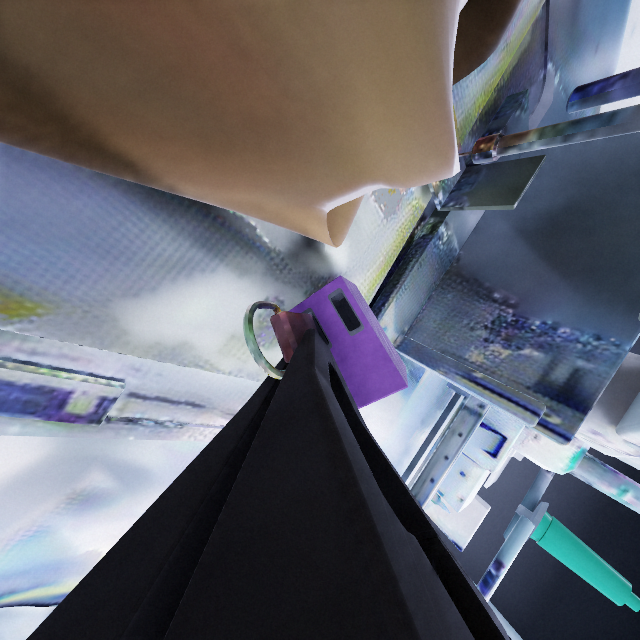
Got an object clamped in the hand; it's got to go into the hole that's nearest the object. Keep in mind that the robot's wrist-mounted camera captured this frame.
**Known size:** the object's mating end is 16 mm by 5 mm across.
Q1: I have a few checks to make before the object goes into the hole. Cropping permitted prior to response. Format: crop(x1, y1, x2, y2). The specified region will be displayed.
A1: crop(180, 240, 340, 400)
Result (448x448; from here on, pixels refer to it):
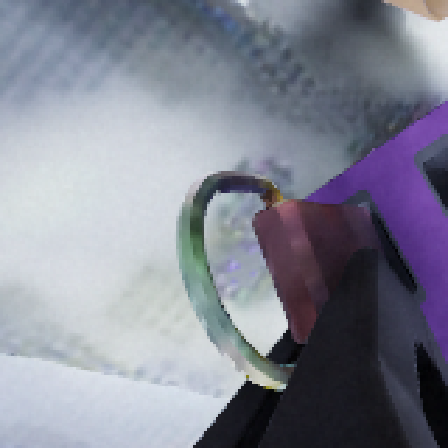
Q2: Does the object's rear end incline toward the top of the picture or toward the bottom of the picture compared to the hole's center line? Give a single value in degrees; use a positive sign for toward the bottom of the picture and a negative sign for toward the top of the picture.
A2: -1
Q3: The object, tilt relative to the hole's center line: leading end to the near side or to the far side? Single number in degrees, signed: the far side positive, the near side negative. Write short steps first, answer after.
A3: If it were straight, the object would be seen about 23° from end-on
It's seen about 19° from end-on
Its rear end leans 23 - 19 = 4° to the near side, so its leading end points to the far side
Answer: 4
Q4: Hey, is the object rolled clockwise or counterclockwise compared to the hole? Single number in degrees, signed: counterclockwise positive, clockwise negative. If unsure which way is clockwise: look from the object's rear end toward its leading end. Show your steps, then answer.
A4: Across its leading end, its midline runs from [353, 210] to [390, 305]
Matched to the hole, that would run from [347, 214] to [397, 302]
So it's rolled about 8° clockwise
Answer: -8
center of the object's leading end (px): [372, 257]
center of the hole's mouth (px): [379, 253]
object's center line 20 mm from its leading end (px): [320, 266]
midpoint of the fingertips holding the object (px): [367, 297]
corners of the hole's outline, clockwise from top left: [339, 217], [368, 199], [419, 290], [390, 308]
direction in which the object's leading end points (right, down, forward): [0.29, 0.00, 0.96]
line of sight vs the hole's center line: 22°
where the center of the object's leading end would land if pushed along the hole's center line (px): [378, 256]
